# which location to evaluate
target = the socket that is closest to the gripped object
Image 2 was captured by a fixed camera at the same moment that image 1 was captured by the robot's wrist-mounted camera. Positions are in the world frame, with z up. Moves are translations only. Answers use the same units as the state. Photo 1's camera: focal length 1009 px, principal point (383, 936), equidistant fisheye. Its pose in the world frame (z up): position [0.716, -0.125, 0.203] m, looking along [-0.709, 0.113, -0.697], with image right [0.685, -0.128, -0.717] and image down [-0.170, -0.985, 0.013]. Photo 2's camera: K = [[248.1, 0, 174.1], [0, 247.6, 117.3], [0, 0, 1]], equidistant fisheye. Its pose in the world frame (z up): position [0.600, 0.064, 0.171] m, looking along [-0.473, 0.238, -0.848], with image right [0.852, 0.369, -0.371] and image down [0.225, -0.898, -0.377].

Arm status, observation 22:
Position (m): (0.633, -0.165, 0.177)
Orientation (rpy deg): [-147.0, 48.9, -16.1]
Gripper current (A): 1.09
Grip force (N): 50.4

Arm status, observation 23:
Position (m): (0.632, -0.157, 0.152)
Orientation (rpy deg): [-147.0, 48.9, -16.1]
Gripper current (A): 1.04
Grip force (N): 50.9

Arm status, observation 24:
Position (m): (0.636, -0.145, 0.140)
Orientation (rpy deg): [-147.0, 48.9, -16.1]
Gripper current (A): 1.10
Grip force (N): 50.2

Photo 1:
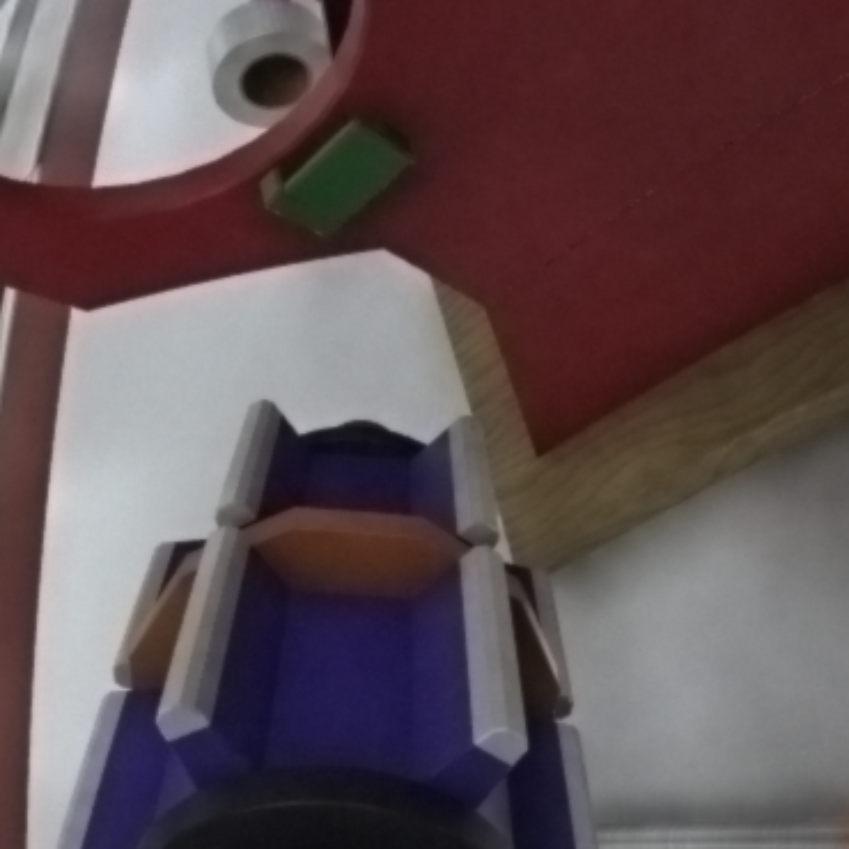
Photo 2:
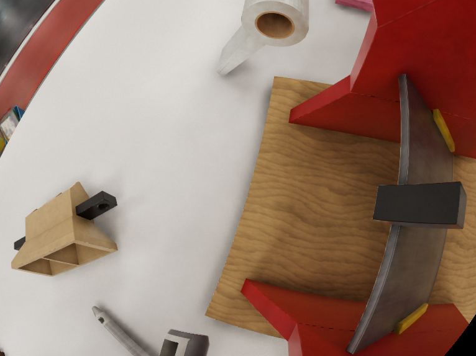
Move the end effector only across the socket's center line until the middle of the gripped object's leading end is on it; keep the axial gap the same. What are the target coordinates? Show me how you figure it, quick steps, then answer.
Now at (0.636, -0.145, 0.140)
Move by (0.000, 0.000, -0.001)
x: 0.636 + 0.000 = 0.636
y: -0.145 + 0.000 = -0.145
z: 0.140 - 0.001 = 0.139
Final answer: (0.636, -0.145, 0.139)
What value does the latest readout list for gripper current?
1.10 A
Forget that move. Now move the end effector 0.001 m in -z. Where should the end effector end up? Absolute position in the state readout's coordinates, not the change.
(0.636, -0.145, 0.139)
